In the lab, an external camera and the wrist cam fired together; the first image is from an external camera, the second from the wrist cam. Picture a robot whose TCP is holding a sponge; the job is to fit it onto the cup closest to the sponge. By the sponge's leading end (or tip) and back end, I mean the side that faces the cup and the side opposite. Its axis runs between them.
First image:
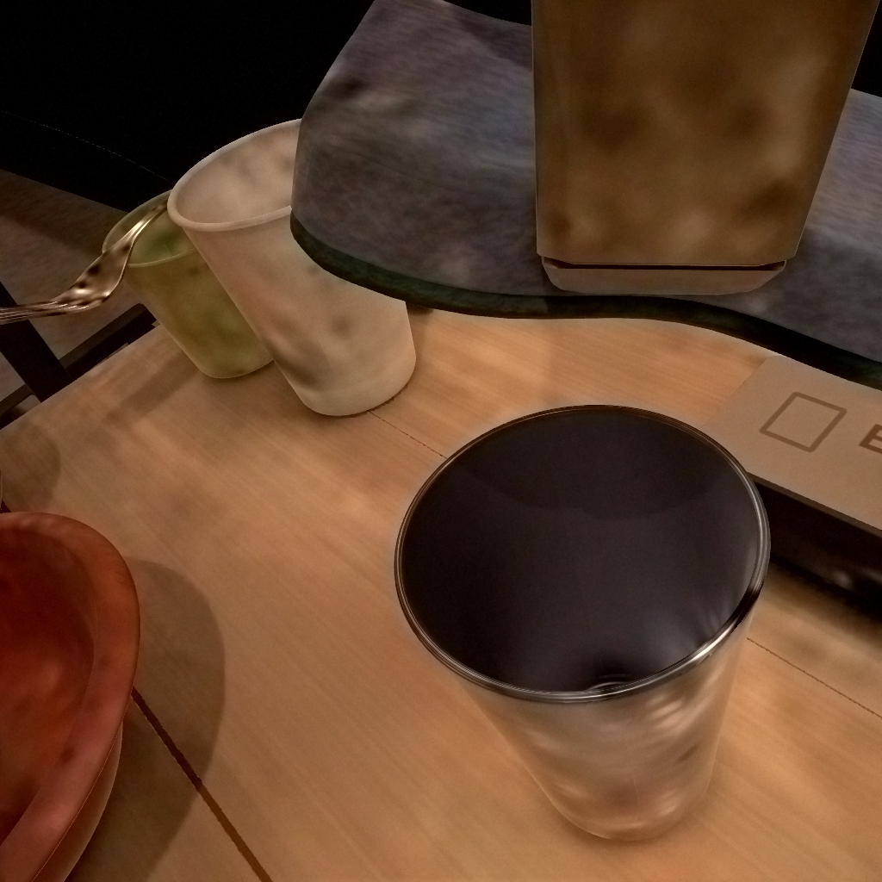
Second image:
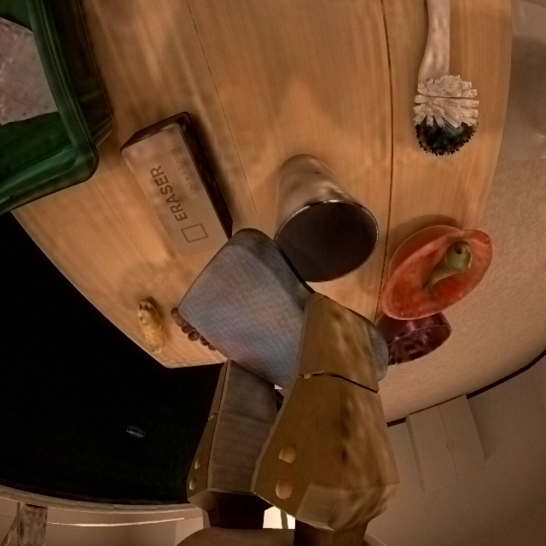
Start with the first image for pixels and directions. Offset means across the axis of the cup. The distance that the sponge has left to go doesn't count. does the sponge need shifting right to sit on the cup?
no
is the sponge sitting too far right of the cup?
yes
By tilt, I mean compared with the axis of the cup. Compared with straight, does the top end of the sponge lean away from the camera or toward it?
toward
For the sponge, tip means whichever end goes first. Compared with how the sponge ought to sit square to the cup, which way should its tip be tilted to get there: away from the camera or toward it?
Toward it
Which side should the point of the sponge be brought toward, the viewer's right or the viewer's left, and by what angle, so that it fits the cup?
The viewer's right, 24°
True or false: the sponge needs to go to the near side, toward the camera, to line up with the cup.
True
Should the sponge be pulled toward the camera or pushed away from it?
pulled
